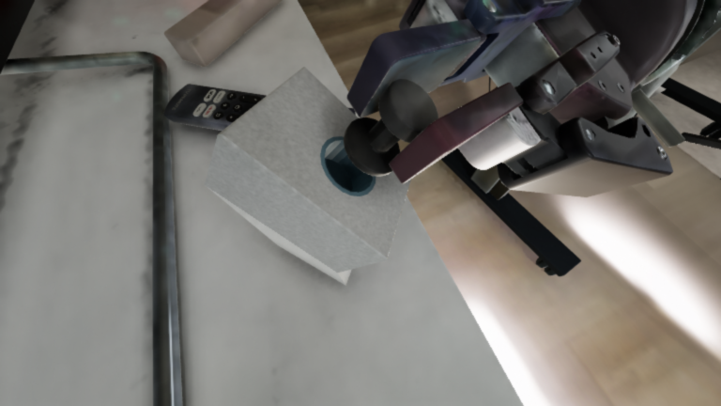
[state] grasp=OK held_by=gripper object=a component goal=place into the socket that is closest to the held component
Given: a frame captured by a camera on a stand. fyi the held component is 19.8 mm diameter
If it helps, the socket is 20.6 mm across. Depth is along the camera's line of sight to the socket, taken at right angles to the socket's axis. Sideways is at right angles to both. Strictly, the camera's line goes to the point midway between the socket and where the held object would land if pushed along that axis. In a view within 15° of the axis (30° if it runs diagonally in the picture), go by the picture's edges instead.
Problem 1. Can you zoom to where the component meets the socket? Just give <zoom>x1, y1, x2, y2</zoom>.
<zoom>310, 80, 500, 270</zoom>
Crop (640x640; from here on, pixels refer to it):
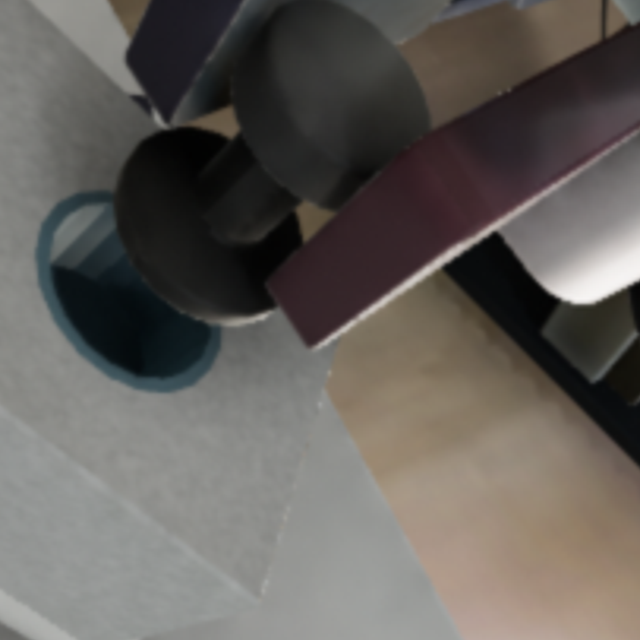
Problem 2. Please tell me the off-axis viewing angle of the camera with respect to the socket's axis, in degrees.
46 degrees
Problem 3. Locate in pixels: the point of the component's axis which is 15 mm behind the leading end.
(298, 140)
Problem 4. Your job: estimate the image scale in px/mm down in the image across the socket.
9.4
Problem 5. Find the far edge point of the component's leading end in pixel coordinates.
(257, 187)
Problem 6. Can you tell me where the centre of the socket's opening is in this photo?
(135, 289)
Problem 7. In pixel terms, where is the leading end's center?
(203, 233)
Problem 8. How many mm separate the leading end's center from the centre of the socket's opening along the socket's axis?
12.1 mm
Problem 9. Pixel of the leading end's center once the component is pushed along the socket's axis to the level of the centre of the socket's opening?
(133, 291)
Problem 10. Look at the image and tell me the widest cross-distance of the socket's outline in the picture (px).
195 px
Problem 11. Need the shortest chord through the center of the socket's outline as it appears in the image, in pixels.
134 px
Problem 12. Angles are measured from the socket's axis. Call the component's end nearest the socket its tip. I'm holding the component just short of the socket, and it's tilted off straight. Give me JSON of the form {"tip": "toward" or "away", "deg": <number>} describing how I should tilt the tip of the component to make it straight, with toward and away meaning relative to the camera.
{"tip": "toward", "deg": 8}
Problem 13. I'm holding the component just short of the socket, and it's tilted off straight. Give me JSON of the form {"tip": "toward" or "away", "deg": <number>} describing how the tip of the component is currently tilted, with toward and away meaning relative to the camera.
{"tip": "away", "deg": 8}
